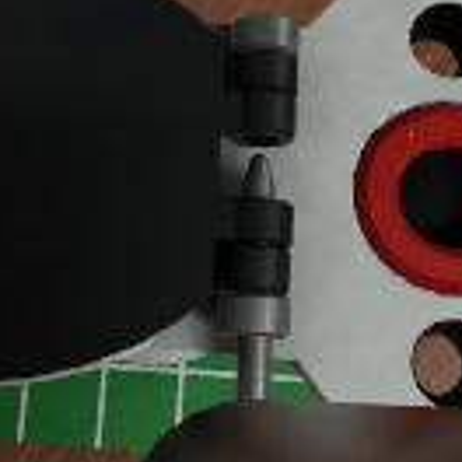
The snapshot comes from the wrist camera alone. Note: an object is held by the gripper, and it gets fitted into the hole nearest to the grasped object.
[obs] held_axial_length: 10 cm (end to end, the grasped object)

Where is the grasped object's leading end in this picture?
(259, 153)

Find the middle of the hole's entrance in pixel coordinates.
(260, 140)

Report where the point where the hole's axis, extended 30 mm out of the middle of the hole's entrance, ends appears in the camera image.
(253, 302)

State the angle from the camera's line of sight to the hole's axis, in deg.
75

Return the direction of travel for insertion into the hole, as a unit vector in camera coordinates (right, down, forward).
[0.07, -0.97, 0.23]

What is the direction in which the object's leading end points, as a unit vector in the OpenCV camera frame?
[0.05, -0.97, 0.24]

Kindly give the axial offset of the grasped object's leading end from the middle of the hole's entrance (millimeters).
2.9

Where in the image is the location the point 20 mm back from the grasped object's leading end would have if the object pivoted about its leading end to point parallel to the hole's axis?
(254, 262)

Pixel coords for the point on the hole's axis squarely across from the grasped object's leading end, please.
(260, 155)

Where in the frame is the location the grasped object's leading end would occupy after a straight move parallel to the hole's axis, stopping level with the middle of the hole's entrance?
(260, 137)

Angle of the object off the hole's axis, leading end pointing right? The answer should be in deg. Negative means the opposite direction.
-1

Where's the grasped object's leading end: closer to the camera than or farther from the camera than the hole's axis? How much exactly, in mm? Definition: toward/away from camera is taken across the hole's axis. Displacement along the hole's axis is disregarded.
Can't tell exactly from this view: probably between 10.0 mm closer and 1.0 mm farther. I'd look again from closer, or from another side.

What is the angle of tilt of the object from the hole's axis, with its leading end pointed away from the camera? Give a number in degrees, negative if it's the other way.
+1

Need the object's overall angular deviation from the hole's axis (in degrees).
1
